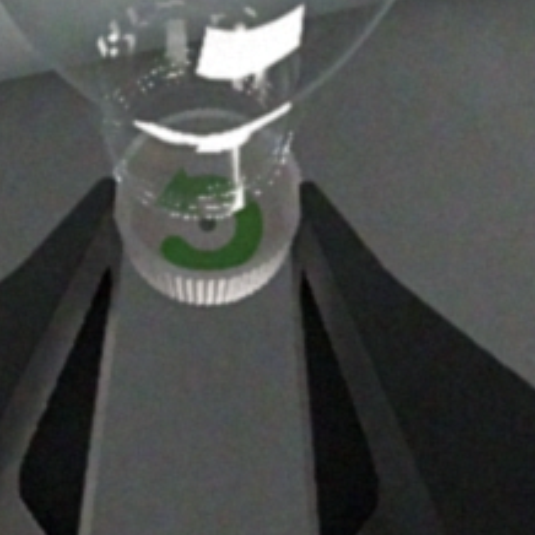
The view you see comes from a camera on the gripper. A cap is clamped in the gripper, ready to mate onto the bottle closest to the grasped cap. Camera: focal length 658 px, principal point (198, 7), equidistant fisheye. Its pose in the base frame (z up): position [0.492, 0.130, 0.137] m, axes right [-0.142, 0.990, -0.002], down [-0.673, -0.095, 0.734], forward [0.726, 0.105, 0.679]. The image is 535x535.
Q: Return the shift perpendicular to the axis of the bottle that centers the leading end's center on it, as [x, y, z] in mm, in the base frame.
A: [5.7, -1.1, 0.0]

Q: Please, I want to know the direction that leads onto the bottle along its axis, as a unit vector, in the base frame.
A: [0.00, 0.00, -1.00]

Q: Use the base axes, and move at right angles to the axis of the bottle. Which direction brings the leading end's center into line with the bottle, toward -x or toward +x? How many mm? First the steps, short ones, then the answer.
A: Move to the right ≈ -1.9 mm, along [-0.15, 0.99, 0.00]
Move further from the camera ≈ 5.4 mm, along [0.99, 0.15, 0.00]
x: -1.9 × -0.15 + 5.4 × 0.99 = 5.6 mm
So: +x, 5.6 mm

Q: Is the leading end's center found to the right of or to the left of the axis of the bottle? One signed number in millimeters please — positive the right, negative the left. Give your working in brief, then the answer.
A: Leading end at (207, 189), bottle at (196, 146)
Gap along the axis ≈ 4.7 mm
Pushed straight on, it lands at (207, 174)
Its miss has a component of 12.0 px to the right
Scale that way ≈ 6.28 px/mm
Offset = 12.0 / 6.28 = 1.9 mm
So: 1.9

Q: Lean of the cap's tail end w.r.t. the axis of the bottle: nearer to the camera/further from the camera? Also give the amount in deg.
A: further, 7 degrees

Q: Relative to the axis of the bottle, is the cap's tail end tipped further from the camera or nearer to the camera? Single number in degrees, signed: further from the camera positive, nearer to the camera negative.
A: 7

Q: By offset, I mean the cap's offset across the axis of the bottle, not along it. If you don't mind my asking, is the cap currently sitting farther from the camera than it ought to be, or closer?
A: closer

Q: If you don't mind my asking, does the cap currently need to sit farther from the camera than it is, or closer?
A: farther

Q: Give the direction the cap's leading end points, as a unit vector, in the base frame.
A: [-0.11, -0.03, -0.99]
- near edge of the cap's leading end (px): (207, 282)
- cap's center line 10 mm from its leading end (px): (207, 213)
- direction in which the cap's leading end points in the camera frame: [-0.01, -0.65, -0.76]
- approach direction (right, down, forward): [0.00, -0.73, -0.68]
